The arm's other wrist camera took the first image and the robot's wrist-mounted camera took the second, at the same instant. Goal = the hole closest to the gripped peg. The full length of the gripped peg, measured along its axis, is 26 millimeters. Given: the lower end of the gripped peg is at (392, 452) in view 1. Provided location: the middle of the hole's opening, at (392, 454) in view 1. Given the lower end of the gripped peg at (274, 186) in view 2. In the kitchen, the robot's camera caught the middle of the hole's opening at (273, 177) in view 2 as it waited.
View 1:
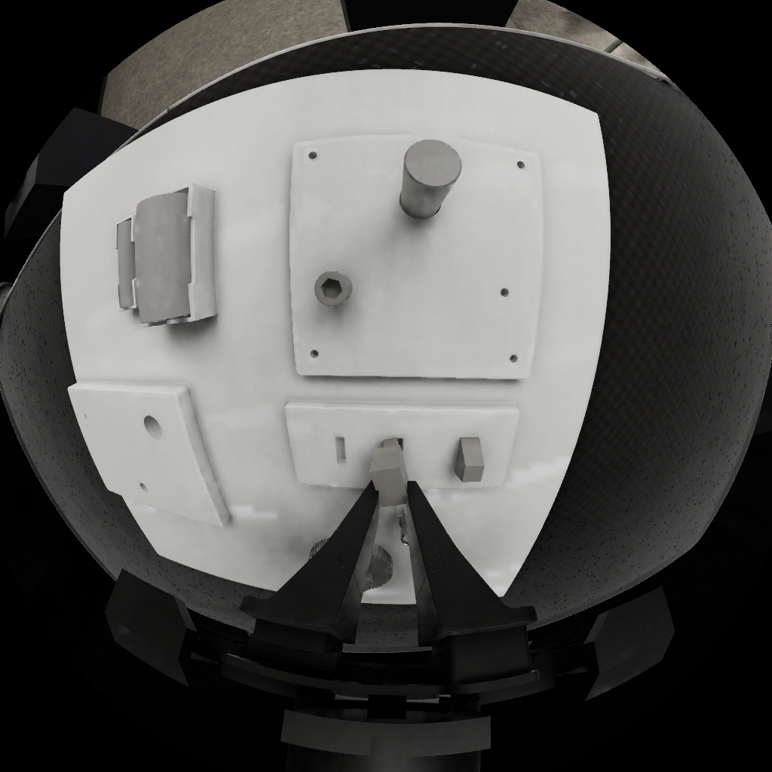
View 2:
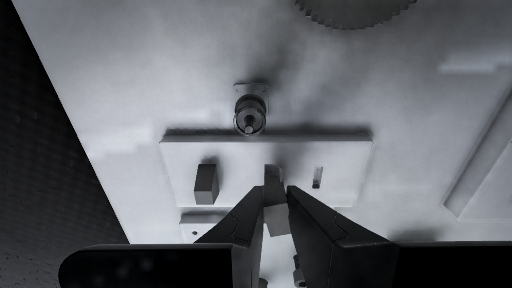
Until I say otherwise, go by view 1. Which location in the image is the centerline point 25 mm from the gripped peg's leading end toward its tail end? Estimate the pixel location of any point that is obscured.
(390, 487)
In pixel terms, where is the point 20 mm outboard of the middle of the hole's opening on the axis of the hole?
(392, 479)
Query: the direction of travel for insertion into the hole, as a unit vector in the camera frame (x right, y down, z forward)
[0.03, -0.36, 0.93]
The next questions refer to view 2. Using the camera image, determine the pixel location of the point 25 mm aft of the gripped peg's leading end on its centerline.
(278, 219)
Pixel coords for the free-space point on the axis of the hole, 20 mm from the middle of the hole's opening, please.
(275, 201)
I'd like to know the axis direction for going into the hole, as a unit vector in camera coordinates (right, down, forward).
[0.01, -0.50, 0.86]
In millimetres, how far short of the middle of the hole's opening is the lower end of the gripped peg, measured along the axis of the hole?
3.9 mm
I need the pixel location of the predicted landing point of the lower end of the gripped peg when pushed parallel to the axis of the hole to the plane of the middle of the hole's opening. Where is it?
(273, 181)
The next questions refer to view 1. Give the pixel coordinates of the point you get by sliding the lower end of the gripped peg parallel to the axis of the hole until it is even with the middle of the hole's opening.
(392, 448)
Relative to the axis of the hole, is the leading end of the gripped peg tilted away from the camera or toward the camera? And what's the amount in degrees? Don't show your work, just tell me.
toward, 1.7°
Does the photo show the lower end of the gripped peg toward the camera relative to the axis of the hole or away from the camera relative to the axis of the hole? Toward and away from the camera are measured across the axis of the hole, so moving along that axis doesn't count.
toward
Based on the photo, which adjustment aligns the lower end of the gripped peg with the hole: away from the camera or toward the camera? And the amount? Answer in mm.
away, 3.7 mm
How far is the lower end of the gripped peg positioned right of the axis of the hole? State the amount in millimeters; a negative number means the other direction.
-0.4
